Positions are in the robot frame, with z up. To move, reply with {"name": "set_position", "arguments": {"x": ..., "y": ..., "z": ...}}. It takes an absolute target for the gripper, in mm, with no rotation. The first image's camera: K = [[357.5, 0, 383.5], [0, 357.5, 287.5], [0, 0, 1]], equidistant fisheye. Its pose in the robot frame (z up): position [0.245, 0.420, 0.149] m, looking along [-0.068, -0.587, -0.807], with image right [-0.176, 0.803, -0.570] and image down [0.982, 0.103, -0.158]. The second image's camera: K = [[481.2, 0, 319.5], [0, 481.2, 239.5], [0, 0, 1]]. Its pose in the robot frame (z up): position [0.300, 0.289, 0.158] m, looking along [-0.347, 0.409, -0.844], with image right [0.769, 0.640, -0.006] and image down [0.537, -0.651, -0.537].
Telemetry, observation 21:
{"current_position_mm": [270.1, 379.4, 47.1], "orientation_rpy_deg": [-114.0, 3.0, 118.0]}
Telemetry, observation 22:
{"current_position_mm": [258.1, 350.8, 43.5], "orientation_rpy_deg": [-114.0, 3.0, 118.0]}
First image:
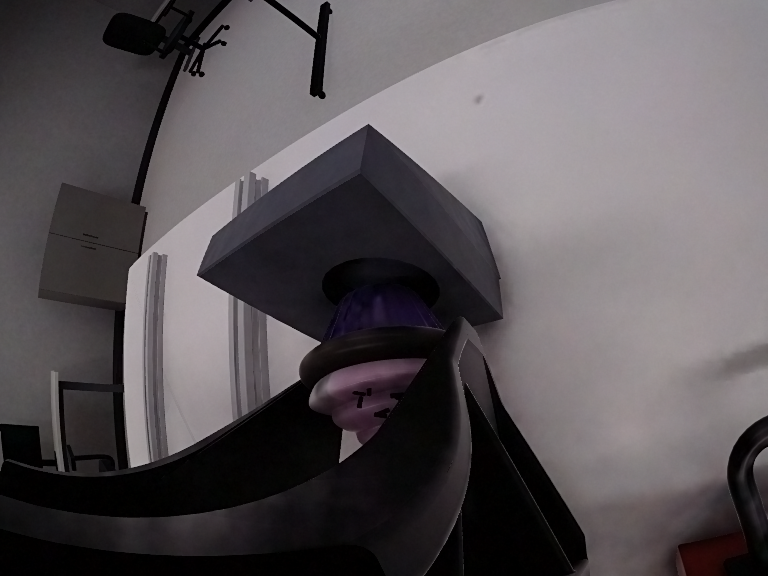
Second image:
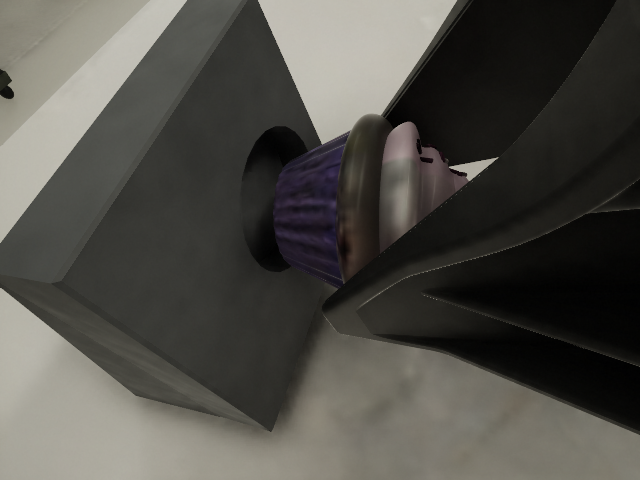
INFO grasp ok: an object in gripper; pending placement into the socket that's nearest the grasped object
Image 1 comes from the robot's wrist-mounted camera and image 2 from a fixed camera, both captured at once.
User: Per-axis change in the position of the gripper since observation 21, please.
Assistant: [-12.0, -28.6, -3.6]
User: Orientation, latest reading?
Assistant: [-114.0, 3.0, 118.0]
